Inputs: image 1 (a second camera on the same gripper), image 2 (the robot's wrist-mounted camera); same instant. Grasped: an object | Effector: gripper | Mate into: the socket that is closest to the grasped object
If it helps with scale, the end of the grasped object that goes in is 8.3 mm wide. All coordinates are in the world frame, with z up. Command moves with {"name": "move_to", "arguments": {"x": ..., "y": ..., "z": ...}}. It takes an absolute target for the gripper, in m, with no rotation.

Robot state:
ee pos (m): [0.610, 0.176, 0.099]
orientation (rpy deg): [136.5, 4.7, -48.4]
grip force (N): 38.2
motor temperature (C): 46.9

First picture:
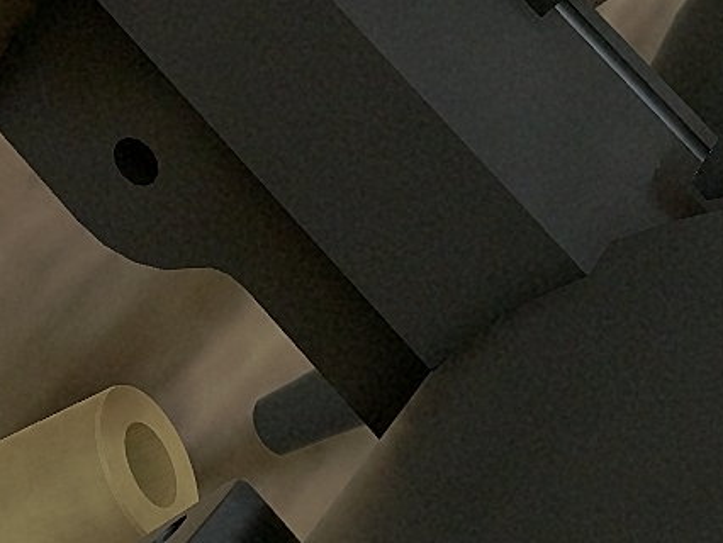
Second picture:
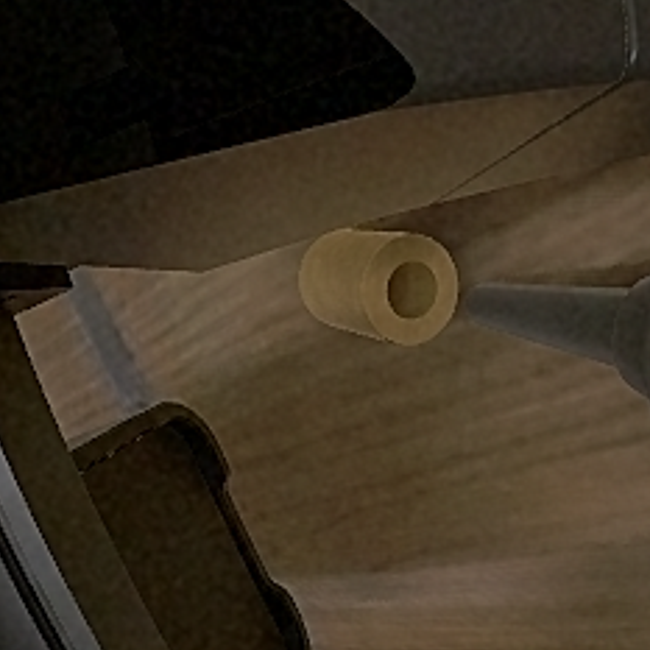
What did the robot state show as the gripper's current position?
[0.610, 0.176, 0.099]

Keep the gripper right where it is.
{"name": "move_to", "arguments": {"x": 0.610, "y": 0.176, "z": 0.099}}
